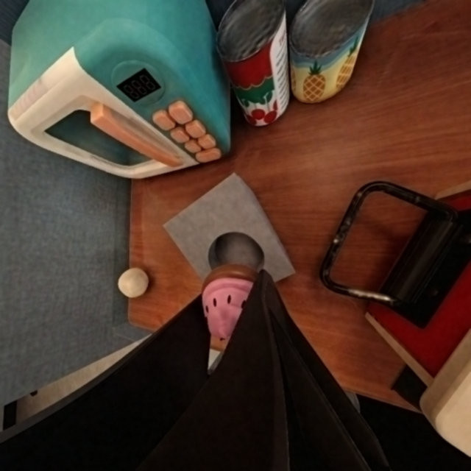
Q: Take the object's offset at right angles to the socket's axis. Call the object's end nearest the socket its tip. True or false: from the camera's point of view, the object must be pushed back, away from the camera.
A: False
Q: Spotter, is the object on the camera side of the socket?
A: No
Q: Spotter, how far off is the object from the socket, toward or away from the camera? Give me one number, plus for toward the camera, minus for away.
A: -6.0 mm
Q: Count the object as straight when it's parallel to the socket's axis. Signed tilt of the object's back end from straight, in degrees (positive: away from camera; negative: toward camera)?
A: +9°
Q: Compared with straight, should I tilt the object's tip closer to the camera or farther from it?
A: Farther from the camera.
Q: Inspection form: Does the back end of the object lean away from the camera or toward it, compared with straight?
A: The back end leans 9° away from the camera.
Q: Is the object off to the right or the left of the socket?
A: It's off to the right.
